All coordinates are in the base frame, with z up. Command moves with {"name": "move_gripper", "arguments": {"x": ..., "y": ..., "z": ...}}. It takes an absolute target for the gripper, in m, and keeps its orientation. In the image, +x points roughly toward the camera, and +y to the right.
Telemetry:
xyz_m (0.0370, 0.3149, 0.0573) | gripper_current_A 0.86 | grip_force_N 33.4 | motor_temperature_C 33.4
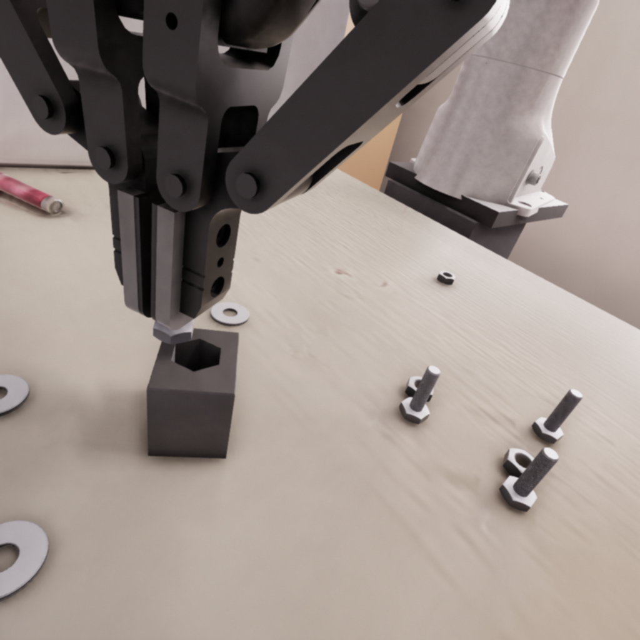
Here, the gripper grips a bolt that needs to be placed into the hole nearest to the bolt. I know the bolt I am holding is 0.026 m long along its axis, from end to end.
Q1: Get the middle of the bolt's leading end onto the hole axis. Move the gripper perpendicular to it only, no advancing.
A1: {"name": "move_gripper", "arguments": {"x": 0.0378, "y": 0.3226, "z": 0.0573}}
